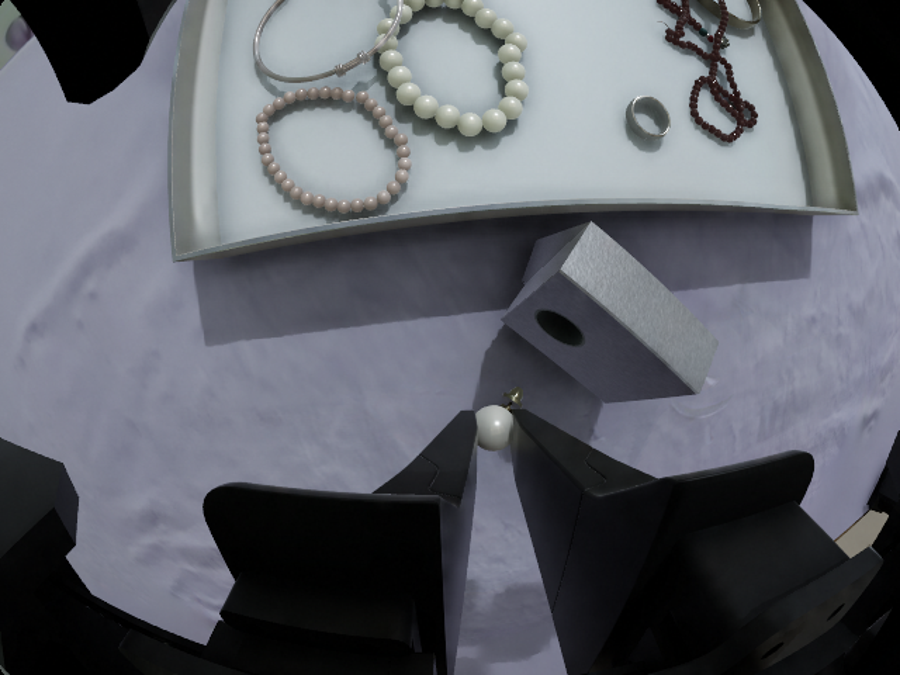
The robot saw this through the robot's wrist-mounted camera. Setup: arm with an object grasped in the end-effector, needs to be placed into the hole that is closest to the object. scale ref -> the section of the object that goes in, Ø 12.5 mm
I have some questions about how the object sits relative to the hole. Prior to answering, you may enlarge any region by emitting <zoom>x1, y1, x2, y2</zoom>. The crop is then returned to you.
<zoom>410, 260, 620, 470</zoom>
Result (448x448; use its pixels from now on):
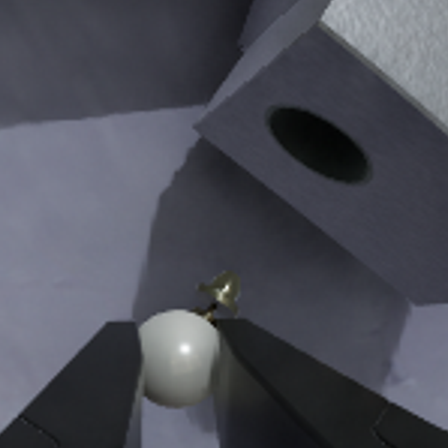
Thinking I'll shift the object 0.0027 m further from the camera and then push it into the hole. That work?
Yes. It's already straight, so go ahead.
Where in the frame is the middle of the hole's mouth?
[317, 146]
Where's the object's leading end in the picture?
[235, 274]
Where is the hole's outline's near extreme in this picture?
[331, 124]
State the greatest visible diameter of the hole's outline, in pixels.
114
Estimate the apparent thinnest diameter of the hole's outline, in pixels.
49
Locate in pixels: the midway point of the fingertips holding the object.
[166, 356]
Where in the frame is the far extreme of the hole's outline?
[305, 165]
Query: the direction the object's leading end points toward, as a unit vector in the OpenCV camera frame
[0.58, -0.77, 0.26]
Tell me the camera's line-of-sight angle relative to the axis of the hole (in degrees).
65
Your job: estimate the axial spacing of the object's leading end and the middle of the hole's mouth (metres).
0.0238
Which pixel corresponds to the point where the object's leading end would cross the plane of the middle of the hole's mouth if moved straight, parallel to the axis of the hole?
[321, 139]
